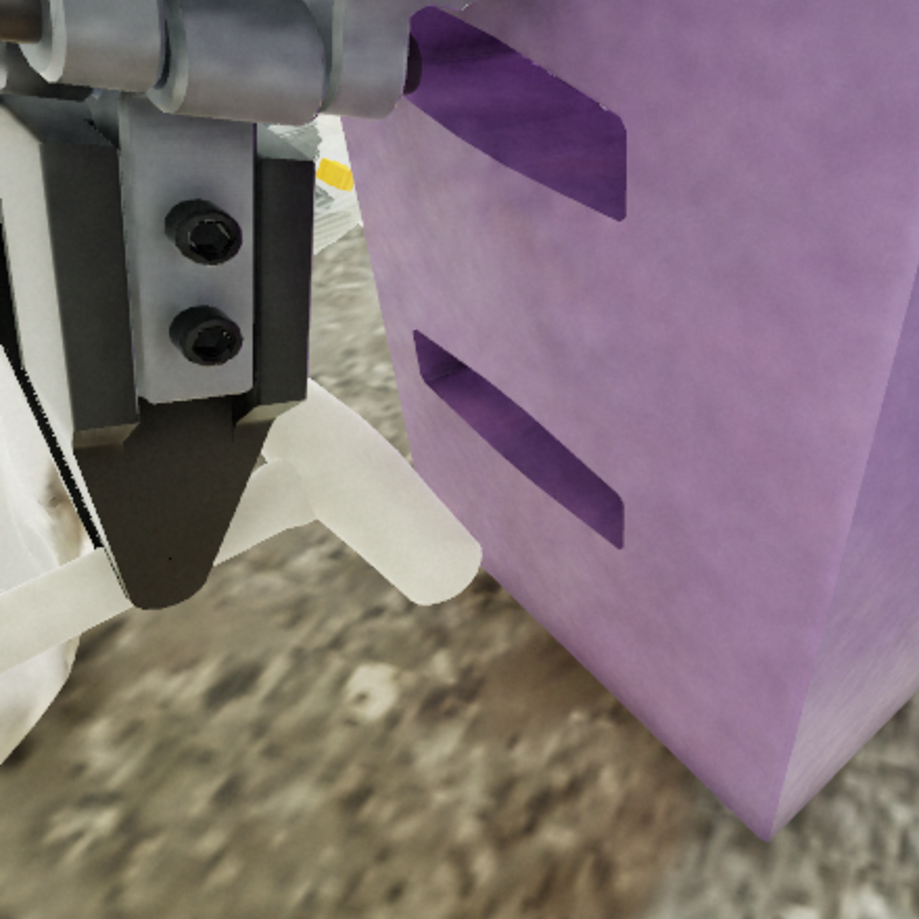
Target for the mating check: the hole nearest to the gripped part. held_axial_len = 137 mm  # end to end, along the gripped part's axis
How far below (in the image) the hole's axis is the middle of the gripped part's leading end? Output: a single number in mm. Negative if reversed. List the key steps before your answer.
Leading end at (385, 443), hole at (510, 432)
Gap along the axis ≈ 16.7 mm
Pushed straight in, it lands at (487, 402)
Its miss has a component of 37.2 px up in the image
Scale that way ≈ 6.48 px/mm
Offset = 37.2 / 6.48 = 5.7 mm
Final answer: -5.7

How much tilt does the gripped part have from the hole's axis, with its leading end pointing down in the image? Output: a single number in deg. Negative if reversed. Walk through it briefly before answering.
Leading end at (385, 443)
30 mm back along its center line: (159, 553)
If it were straight, that would be at (151, 539)
The difference has a component of 16.2 px down in the image
At about 8.32 px/mm, that's 16.2 / 8.32 = 1.9 mm
Its tail end leans asin(1.9 / 30) = 4° that way, so its leading end points up in the image
Final answer: -4

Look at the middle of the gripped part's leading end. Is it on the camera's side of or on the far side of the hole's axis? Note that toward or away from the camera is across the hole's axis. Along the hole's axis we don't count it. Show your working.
Leading end at (385, 443), hole at (510, 432)
Gap along the axis ≈ 16.7 mm
Pushed straight in, it lands at (487, 402)
Its miss has a component of 7.5 px away from the camera
Scale that way ≈ 2.59 px/mm
Offset = 7.5 / 2.59 = 2.9 mm
Final answer: far side

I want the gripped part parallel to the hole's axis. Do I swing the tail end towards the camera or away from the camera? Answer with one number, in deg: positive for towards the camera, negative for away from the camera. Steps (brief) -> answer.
If it were straight, the gripped part would be seen about 74° from end-on
It's seen about 76° from end-on
Its tail end leans 76 - 74 = 2° away from the camera, so its leading end points towards the camera
Final answer: 2
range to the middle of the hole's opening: 14.0 cm
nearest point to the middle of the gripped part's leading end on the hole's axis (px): (410, 477)
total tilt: 5°
